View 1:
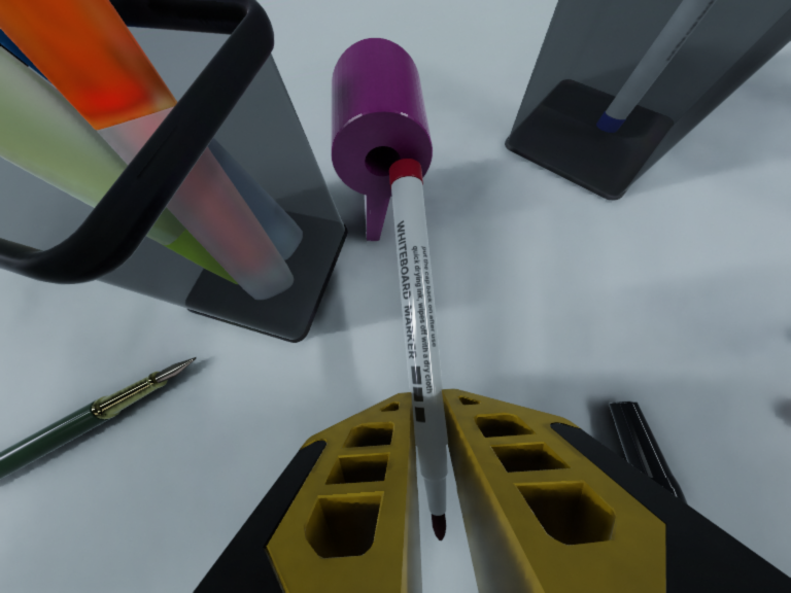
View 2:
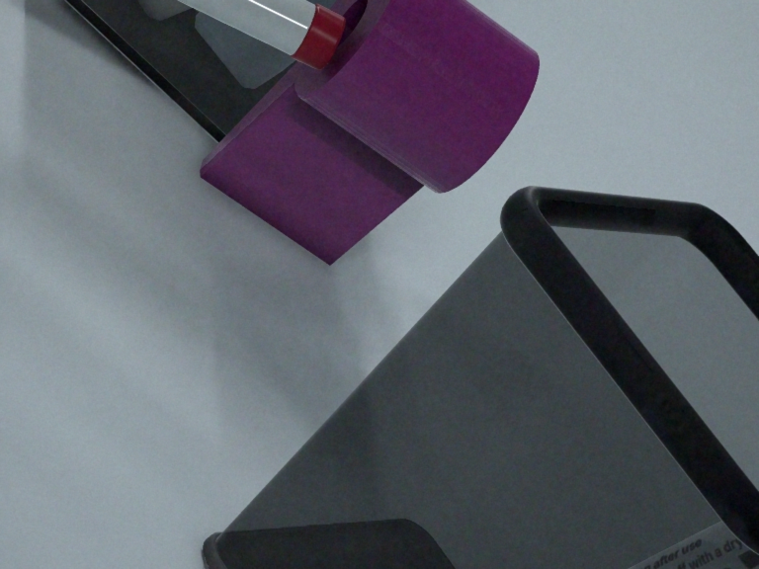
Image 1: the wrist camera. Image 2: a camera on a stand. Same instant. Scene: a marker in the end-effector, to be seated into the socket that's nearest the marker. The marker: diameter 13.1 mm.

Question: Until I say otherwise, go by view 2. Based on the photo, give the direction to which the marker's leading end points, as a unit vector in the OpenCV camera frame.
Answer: [0.88, 0.41, 0.24]
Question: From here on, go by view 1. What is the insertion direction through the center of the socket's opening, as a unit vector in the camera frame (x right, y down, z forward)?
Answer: [-0.09, -0.94, 0.33]
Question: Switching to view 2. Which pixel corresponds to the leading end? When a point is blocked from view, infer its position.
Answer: (332, 44)
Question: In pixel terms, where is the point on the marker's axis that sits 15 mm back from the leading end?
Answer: (272, 15)
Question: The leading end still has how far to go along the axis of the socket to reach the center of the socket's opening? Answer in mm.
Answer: 1.9 mm
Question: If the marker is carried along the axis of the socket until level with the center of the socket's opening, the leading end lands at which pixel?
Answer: (339, 49)
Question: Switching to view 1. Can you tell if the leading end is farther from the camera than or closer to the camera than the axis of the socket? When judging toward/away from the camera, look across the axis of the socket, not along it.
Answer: farther
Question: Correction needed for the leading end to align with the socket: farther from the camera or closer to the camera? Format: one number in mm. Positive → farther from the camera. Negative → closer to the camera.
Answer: -3.0
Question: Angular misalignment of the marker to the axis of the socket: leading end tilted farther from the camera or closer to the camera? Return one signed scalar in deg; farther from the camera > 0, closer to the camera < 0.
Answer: -11
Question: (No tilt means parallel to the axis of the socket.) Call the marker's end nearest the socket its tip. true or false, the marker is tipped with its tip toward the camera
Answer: true
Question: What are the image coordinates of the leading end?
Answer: (405, 169)
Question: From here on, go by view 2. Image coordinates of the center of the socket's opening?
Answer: (347, 23)
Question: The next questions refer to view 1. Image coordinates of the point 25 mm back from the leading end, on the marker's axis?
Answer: (410, 228)
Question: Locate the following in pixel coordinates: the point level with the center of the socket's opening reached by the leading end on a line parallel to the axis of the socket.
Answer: (404, 165)
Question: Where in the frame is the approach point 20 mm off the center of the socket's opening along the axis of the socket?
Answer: (386, 203)
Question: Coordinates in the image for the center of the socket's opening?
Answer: (382, 162)
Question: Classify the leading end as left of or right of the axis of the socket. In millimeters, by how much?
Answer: 8.5 mm right
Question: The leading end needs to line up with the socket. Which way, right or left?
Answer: left
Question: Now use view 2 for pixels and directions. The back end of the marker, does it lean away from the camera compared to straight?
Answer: Yes
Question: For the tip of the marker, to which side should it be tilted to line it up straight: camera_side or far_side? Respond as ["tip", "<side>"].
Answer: ["tip", "far_side"]
